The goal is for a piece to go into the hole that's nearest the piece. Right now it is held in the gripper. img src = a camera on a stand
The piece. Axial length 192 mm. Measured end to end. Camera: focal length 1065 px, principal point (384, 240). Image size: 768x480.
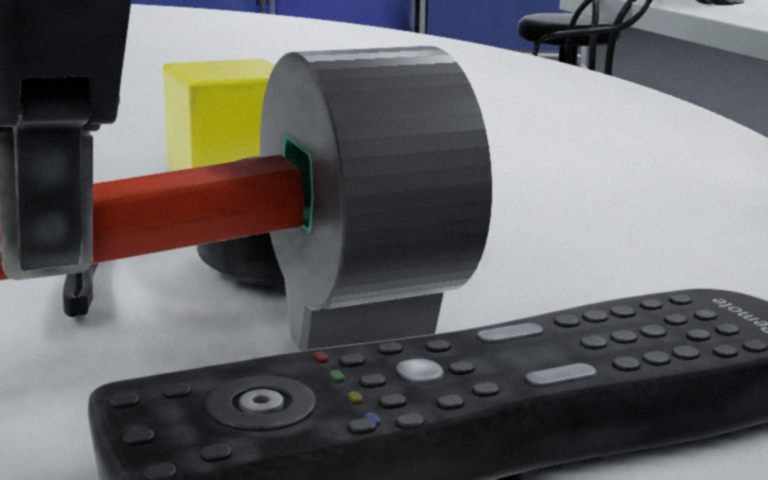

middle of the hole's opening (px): (297, 182)
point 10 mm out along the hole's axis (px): (263, 186)
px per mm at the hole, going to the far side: 1.1
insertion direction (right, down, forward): [0.92, -0.11, 0.38]
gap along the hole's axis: 2.5 mm
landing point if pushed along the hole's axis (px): (300, 188)
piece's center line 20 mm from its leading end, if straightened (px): (223, 196)
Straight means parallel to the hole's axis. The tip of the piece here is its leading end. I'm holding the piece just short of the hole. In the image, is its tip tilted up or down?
Up
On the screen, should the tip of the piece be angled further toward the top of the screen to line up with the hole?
No
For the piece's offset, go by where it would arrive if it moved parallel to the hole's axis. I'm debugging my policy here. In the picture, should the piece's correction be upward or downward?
Upward
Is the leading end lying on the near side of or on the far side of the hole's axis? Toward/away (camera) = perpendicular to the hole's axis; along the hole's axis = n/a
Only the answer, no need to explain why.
near side
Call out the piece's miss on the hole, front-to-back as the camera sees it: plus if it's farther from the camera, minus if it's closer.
-2.4 mm
